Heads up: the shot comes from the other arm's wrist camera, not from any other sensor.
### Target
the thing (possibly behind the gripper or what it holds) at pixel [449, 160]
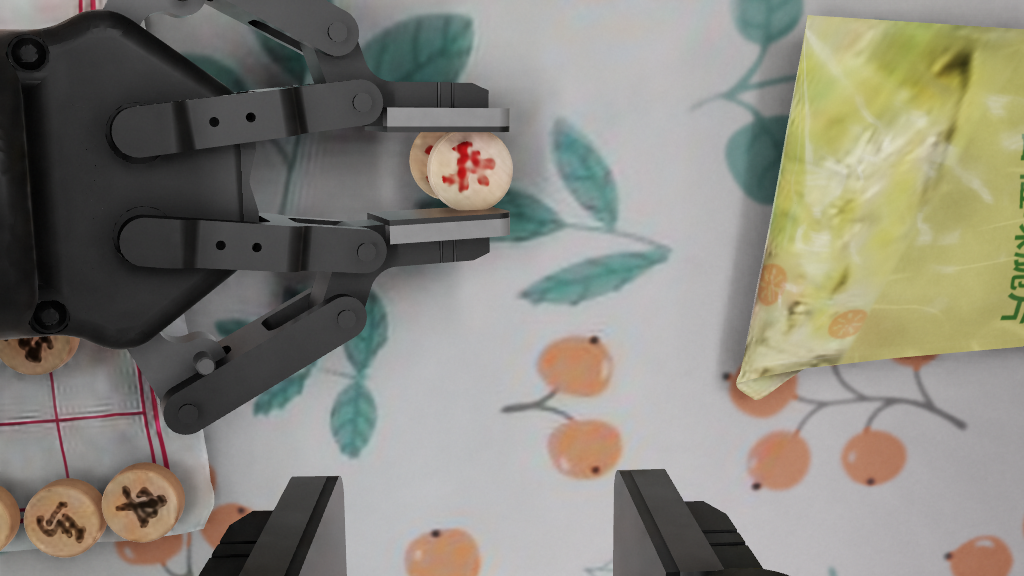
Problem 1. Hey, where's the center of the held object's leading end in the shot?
(467, 168)

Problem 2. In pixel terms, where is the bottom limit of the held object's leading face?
(467, 209)

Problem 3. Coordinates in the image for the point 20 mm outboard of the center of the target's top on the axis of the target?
(448, 164)

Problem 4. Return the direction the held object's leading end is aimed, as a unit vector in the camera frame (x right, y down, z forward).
[-0.19, -0.17, 0.97]

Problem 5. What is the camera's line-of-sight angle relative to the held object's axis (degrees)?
10°

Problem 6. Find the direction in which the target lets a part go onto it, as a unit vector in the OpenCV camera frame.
[-0.04, -0.17, 0.98]

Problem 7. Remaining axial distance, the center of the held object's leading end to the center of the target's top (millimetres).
Can't tell exactly from nearly end-on: roughly 5 to 39 mm. A look from the side would help.

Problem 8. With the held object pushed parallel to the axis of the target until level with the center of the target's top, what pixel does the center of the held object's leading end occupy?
(467, 166)

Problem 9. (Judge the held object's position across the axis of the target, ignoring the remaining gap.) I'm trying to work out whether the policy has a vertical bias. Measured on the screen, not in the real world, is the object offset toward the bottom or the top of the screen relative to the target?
Bottom

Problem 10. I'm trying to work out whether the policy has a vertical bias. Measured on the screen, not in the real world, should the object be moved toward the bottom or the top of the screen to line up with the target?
Top

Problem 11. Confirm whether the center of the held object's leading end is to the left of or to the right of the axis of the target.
right

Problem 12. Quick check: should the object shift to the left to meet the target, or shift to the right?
It should shift to the left.

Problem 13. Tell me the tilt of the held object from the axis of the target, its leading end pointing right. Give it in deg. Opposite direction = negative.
-9

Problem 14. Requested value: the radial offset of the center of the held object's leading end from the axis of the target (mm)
6 mm
